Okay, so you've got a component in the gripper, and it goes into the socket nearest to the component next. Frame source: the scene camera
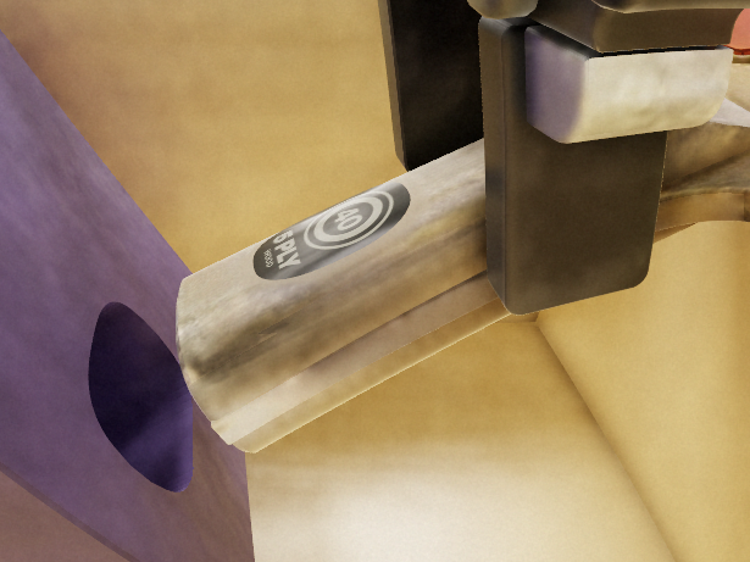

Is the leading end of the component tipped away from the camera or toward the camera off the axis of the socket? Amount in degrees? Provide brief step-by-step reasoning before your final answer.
Leading end at (211, 365)
50 mm back along its center line: (483, 232)
If it were straight, that would be at (481, 226)
The difference has a component of 0.7 px away from the camera
At about 0.65 px/mm, that's 0.7 / 0.65 = 1.1 mm
Its rear end leans asin(1.1 / 50) = 1° that way, so its leading end points toward the camera
Answer: toward, 1°
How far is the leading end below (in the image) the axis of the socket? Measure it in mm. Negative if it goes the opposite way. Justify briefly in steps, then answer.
Leading end at (211, 365), socket at (146, 392)
Gap along the axis ≈ 13.8 mm
Pushed straight in, it lands at (147, 400)
Its miss has a component of 7.7 px down in the image
Scale that way ≈ 5.64 px/mm
Offset = 7.7 / 5.64 = 1.4 mm
Answer: 1.4
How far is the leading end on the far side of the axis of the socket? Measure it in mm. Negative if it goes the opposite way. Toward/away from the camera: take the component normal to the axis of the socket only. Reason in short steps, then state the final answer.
Leading end at (211, 365), socket at (146, 392)
Gap along the axis ≈ 13.8 mm
Pushed straight in, it lands at (147, 400)
Its miss has a component of 2.7 px toward the camera
Scale that way ≈ 2.58 px/mm
Offset = 2.7 / 2.58 = 1.0 mm
Answer: -1.0
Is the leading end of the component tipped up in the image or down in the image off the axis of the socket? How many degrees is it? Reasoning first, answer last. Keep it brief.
Leading end at (211, 365)
50 mm back along its center line: (483, 232)
If it were straight, that would be at (481, 226)
The difference has a component of 6.7 px down in the image
At about 6.32 px/mm, that's 6.7 / 6.32 = 1.1 mm
Its rear end leans asin(1.1 / 50) = 1° that way, so its leading end points up in the image
Answer: up, 1°
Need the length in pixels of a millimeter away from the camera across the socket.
2.6
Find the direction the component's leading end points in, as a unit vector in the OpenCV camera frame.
[-0.89, 0.42, 0.16]
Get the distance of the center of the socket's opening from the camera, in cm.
11.6 cm
